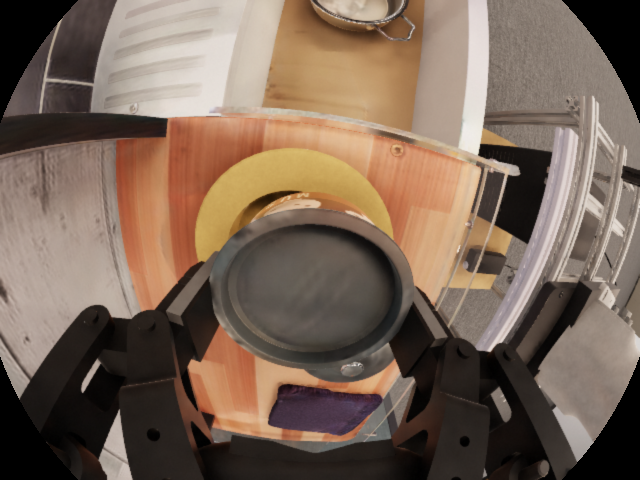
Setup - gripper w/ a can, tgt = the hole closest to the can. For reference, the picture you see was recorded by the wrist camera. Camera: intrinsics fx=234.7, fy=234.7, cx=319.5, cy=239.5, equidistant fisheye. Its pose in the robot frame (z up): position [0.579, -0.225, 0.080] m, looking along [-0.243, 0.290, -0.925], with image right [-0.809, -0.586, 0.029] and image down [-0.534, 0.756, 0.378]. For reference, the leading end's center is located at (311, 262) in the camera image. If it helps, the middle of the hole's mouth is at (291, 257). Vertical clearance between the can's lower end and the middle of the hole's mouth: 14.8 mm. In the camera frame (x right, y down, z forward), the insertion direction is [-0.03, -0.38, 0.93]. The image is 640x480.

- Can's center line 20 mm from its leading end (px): (310, 291)
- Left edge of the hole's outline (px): (227, 249)
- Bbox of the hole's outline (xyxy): [227, 190, 357, 309]
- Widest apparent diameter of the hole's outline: 131 px
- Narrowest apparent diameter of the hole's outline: 118 px
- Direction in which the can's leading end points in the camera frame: [-0.02, -0.42, 0.91]
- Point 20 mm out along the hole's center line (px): (287, 278)
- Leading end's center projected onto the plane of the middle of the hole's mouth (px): (311, 248)
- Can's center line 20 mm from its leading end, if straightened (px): (311, 288)
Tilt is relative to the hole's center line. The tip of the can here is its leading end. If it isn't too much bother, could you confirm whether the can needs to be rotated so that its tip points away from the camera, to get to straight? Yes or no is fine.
Yes
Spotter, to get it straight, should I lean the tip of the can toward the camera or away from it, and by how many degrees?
Away from the camera, 3.0°
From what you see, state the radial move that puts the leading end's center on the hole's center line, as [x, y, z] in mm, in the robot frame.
[5.5, 9.7, 0.0]
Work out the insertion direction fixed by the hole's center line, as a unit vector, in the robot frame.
[0.00, 0.00, -1.00]
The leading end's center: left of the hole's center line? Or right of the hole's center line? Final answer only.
Right
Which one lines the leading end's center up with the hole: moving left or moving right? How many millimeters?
Left, 10 mm
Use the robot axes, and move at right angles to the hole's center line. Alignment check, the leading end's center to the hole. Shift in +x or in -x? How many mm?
+x, 6 mm
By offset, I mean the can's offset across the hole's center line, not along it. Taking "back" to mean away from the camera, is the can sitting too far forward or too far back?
too far forward
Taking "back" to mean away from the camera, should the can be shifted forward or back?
back
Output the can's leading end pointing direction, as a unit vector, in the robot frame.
[0.02, -0.05, -1.00]
